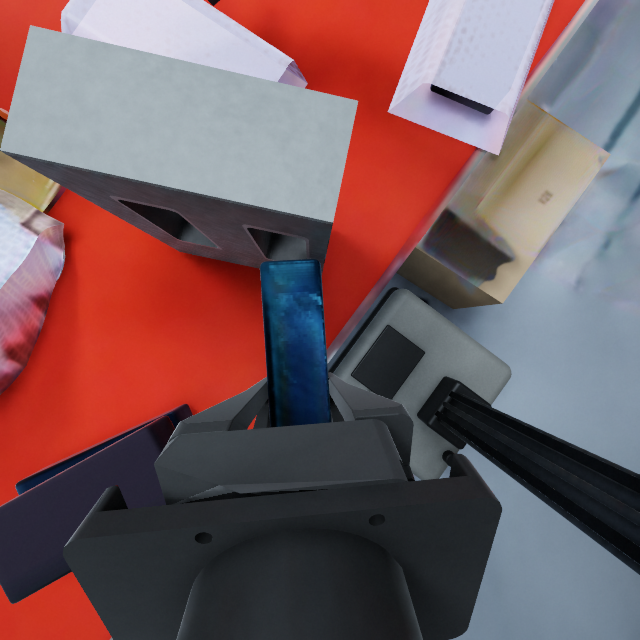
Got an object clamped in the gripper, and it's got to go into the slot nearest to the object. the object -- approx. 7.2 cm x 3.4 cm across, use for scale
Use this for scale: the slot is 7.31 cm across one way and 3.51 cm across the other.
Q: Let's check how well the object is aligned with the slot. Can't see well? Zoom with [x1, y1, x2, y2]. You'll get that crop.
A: [150, 160, 490, 500]
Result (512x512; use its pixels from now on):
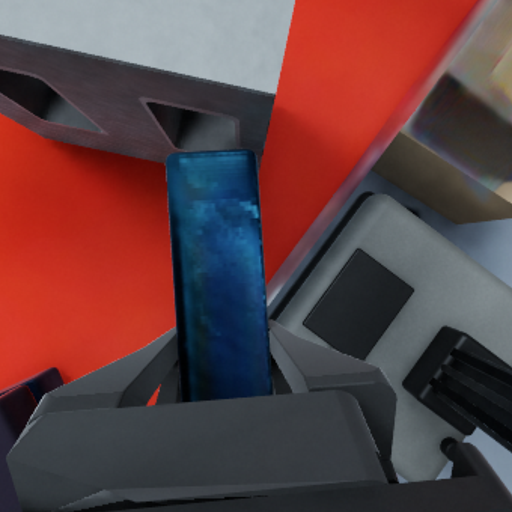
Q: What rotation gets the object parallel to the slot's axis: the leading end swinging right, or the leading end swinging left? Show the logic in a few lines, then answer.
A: Leading end at (214, 166)
50 mm back along its center line: (222, 278)
If it were straight, that would be at (192, 276)
The difference has a component of 29.9 px right
At about 2.25 px/mm, that's 29.9 / 2.25 = 13.3 mm
Its rear end leans asin(13.3 / 50) = 15° that way, so its leading end points left
So: Right
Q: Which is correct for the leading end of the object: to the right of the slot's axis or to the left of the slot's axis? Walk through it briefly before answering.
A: Leading end at (214, 166), slot at (199, 136)
Gap along the axis ≈ 14.2 mm
Pushed straight in, it lands at (221, 136)
Its miss has a component of 21.4 px right
Scale that way ≈ 2.2 px/mm
Offset = 21.4 / 2.2 = 9.7 mm
So: Right
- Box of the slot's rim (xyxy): [143, 100, 237, 161]
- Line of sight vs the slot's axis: 76°
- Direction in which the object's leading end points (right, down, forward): [-0.07, -1.00, 0.00]
